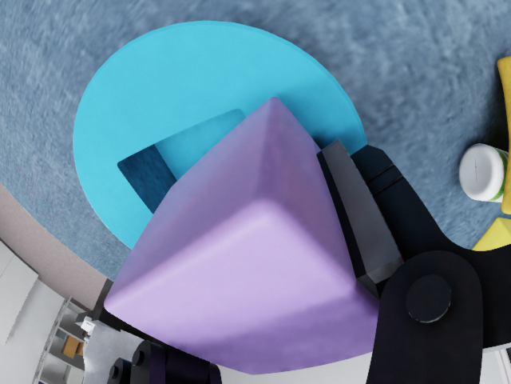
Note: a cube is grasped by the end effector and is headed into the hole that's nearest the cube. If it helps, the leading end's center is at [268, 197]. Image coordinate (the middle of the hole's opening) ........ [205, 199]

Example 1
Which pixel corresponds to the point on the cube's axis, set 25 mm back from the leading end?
[263, 251]
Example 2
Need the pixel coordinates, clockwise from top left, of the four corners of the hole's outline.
[115, 163], [240, 106], [293, 232], [186, 254]
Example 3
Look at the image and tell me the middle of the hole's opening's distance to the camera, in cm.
9.2 cm
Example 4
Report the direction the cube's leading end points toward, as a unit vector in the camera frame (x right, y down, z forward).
[0.09, -0.56, 0.82]
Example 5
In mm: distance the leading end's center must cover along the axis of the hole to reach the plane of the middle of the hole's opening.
4 mm
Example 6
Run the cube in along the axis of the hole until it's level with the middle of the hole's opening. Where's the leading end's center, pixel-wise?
[268, 190]
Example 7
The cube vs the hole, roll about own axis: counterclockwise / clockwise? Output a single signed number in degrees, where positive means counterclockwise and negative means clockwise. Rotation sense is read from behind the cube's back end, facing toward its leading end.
21
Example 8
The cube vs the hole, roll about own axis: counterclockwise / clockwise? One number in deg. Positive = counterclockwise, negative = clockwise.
21
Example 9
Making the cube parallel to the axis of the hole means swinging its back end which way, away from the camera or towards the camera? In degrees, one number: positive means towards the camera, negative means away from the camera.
-3
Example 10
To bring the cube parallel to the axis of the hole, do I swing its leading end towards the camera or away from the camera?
towards
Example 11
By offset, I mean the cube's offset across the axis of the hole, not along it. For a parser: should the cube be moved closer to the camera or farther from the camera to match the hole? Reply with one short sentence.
It should be moved farther from the camera.
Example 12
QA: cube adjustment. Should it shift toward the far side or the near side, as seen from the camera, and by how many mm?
Far side, 10 mm
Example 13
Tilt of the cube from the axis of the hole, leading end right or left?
right
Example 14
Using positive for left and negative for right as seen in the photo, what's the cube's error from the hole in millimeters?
-23 mm
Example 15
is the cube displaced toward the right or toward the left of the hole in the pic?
toward the right
